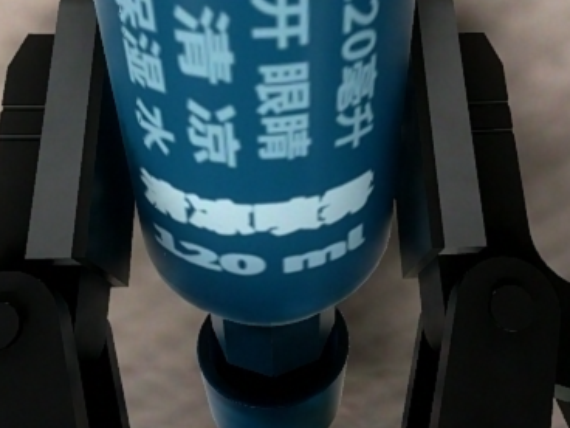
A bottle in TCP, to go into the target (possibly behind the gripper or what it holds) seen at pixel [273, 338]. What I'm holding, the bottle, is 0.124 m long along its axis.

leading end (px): (274, 324)
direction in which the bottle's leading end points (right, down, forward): [-0.03, 0.80, 0.60]
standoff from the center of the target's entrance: 1.9 mm
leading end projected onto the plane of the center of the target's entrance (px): (274, 330)
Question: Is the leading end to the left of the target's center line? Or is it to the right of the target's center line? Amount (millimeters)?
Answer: 0.2 mm right
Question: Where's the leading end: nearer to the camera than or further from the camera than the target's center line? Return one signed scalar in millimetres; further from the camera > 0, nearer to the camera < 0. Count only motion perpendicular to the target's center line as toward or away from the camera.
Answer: 1.7
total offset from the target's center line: 1.7 mm
